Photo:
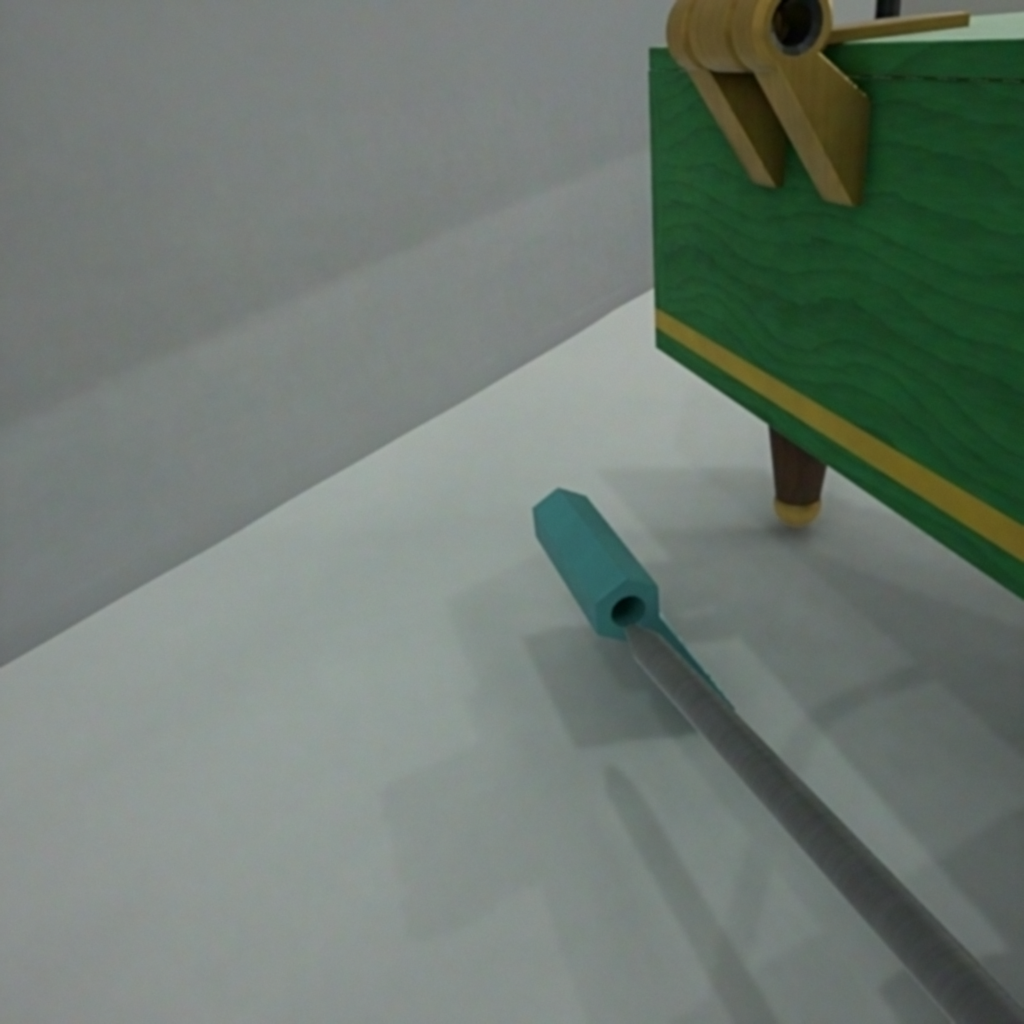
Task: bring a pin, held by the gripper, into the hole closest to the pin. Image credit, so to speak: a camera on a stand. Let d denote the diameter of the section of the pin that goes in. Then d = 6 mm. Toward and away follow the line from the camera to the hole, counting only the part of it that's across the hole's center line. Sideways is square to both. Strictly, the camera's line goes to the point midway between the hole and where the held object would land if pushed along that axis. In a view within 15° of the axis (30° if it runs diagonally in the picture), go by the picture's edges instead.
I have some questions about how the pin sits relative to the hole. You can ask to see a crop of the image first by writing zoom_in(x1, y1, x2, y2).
zoom_in(550, 550, 730, 730)
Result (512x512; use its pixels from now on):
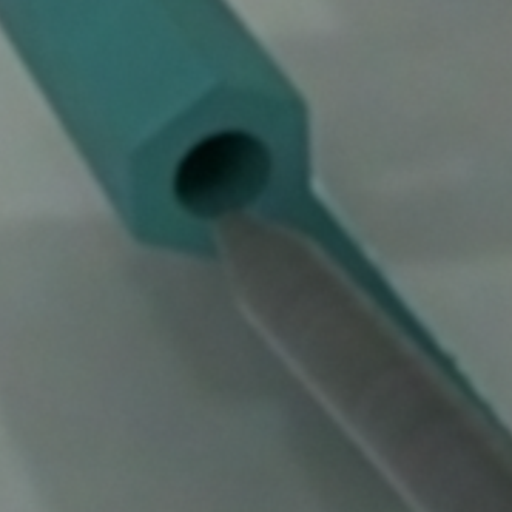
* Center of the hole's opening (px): [222, 175]
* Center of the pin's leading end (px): [231, 225]
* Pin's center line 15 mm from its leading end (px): [340, 343]
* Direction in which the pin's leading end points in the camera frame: [-0.30, -0.33, 0.90]
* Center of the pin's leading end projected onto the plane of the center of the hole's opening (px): [189, 164]

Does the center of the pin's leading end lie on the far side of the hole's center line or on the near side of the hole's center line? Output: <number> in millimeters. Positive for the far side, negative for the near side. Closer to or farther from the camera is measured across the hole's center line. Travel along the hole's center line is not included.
-2.3

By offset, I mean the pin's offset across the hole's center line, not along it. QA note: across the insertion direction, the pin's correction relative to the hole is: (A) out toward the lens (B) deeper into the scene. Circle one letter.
B

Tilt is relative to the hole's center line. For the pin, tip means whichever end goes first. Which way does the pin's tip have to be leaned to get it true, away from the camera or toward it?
Toward

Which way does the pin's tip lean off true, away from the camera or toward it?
Away

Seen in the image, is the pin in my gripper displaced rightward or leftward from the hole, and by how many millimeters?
Leftward, 1.4 mm

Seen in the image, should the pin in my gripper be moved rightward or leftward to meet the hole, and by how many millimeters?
Rightward, 1.4 mm

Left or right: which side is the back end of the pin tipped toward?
Right
